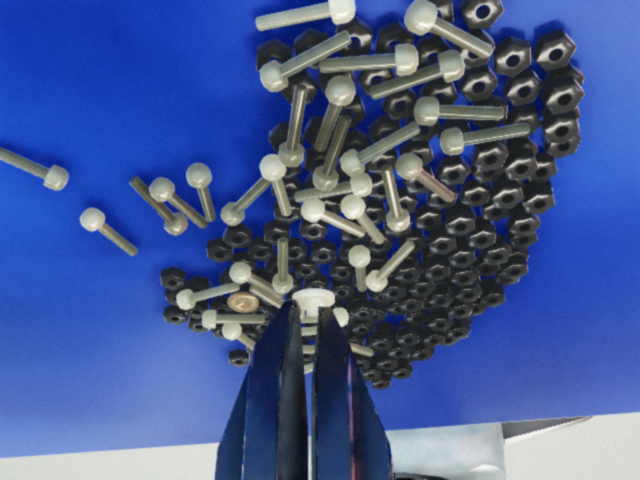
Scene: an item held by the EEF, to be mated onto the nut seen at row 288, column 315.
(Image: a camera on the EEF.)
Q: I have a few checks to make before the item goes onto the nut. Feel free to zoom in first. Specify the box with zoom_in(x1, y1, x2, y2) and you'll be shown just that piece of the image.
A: zoom_in(200, 140, 400, 340)
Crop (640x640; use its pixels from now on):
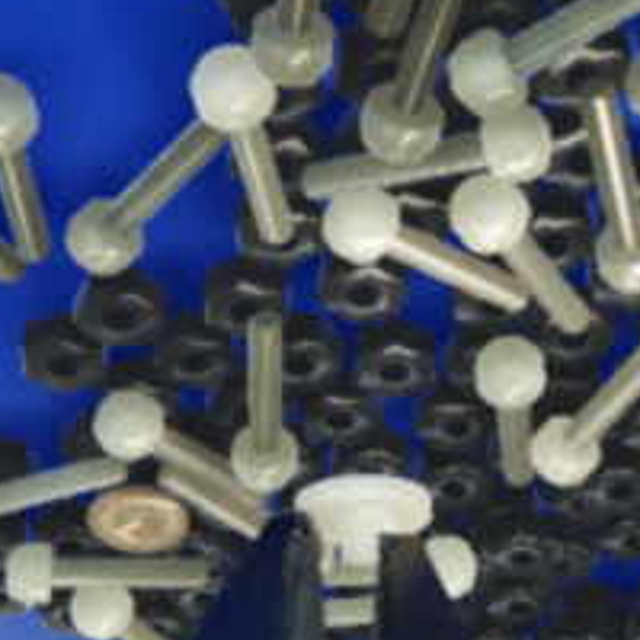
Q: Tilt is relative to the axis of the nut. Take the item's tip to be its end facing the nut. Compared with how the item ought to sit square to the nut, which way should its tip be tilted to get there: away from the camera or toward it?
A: Away from the camera
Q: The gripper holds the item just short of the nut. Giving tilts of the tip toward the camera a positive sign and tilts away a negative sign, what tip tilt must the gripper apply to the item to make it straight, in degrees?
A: -14.7°
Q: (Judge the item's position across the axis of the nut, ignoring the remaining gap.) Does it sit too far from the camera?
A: No.
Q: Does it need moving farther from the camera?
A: Yes.
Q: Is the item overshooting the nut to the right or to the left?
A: left
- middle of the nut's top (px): [369, 474]
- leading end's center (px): [362, 501]
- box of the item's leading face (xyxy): [294, 474, 430, 526]
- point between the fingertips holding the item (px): [361, 537]
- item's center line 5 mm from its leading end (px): [363, 557]
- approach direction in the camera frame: [0.00, -0.74, 0.67]
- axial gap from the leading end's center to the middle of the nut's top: 17 mm
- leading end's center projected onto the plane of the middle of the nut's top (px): [363, 353]
